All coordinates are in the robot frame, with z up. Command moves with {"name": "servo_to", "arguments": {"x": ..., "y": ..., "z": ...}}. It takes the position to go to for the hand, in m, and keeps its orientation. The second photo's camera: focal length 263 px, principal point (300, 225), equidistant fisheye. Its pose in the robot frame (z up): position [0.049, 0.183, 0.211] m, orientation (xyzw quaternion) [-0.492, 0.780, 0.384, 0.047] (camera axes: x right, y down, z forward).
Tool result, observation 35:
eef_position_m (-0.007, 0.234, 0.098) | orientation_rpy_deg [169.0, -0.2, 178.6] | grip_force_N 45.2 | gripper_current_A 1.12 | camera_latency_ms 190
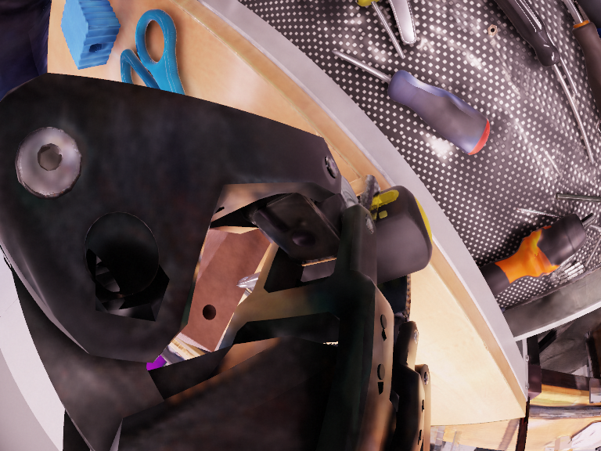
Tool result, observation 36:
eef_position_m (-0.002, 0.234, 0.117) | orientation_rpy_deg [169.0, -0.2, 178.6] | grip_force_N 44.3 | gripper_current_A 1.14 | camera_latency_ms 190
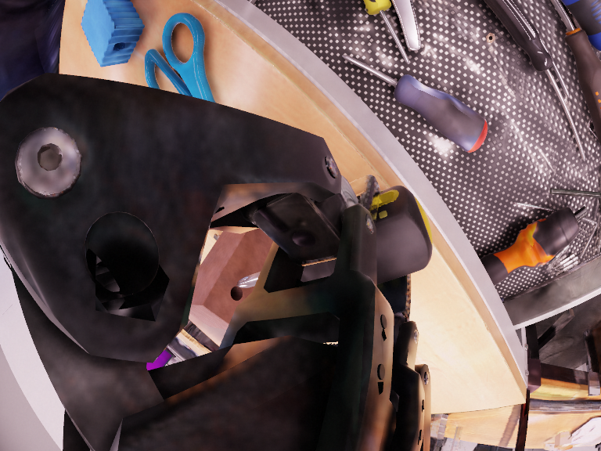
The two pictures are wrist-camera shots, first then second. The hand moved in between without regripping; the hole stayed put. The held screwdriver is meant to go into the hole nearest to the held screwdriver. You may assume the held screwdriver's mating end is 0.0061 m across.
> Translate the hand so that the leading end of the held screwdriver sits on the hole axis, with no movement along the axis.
{"name": "servo_to", "arguments": {"x": -0.006, "y": 0.234, "z": 0.120}}
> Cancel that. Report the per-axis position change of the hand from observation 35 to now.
(0.005, 0.000, 0.019)
